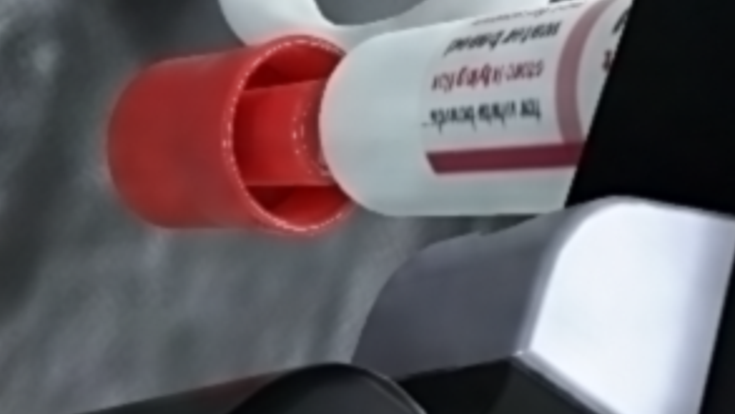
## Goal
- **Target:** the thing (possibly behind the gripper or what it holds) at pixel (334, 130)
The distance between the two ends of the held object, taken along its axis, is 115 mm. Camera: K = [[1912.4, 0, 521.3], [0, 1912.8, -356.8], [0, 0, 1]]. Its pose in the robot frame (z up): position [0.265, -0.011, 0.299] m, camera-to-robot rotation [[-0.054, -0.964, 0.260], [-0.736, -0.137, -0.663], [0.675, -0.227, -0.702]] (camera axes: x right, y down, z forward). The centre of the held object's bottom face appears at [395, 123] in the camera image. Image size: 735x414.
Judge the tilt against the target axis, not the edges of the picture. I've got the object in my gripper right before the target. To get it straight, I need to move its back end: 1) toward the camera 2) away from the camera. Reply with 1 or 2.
2

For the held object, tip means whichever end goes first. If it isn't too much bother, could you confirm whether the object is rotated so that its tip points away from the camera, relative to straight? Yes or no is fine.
Yes

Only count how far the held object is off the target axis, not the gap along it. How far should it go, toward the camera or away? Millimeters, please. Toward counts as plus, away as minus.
+5.8 mm

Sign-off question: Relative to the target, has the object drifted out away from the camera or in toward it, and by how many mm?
Out away from the camera, 5.8 mm

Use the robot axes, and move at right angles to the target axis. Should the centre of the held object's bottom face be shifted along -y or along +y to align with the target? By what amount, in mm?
5.8 mm +y

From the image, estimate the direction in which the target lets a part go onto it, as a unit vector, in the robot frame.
[0.00, 0.00, -1.00]

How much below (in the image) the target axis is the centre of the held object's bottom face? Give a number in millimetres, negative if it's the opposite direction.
-0.2

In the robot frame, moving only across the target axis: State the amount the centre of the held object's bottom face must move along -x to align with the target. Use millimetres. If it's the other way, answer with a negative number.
+0.4

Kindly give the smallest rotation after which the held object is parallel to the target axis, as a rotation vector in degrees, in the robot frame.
[9, 0, 0]
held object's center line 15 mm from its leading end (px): [478, 115]
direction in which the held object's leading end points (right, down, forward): [-0.54, 0.25, 0.80]
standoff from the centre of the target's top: 2.0 mm
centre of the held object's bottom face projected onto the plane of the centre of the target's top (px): [382, 124]
